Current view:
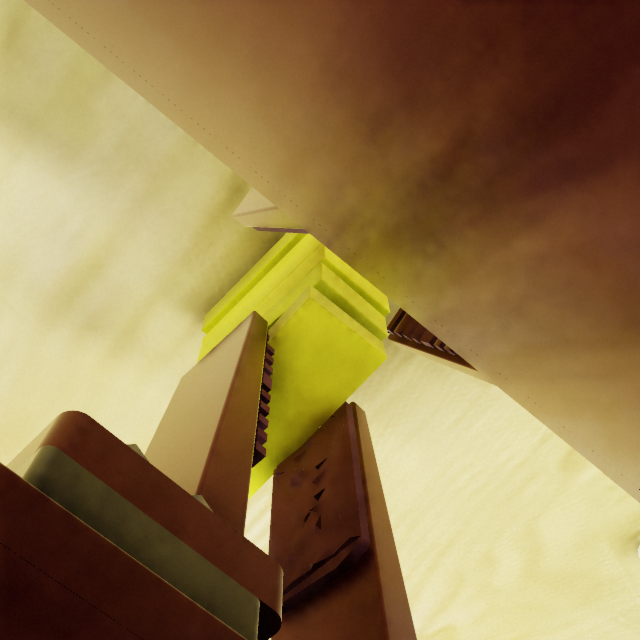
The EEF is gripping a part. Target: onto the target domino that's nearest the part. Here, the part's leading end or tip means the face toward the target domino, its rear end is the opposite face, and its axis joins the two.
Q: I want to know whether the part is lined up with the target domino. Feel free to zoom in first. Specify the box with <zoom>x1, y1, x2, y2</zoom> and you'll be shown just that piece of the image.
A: <zoom>110, 170, 460, 520</zoom>
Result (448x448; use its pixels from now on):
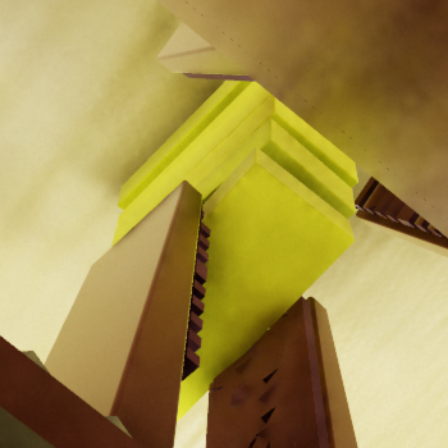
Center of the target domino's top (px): [219, 256]
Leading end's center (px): [213, 280]
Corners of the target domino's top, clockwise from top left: [89, 297], [270, 137], [358, 213], [177, 357]
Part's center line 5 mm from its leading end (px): [212, 295]
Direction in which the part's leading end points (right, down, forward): [-0.02, -0.39, 0.92]
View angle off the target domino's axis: 38°
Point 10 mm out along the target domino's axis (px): [217, 294]
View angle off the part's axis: 29°
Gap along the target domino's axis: 6.3 mm
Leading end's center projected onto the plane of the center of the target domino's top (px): [215, 257]
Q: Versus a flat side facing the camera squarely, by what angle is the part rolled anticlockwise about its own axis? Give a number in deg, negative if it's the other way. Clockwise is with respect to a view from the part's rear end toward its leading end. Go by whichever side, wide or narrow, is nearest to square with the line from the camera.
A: -36
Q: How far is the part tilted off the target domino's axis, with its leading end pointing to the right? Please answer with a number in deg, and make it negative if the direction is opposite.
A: 0
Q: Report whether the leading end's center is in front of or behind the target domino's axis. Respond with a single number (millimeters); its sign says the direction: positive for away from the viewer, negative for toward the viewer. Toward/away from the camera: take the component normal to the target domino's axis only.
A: 0.2
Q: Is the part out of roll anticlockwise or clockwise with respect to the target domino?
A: Anticlockwise
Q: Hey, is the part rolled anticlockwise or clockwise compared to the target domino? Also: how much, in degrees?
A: Anticlockwise, 4°
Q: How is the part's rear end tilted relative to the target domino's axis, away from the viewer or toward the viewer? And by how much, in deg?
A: Toward, 10°
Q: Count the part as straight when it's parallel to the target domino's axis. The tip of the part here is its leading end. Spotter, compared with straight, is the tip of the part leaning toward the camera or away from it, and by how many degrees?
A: Away from the camera, 10°
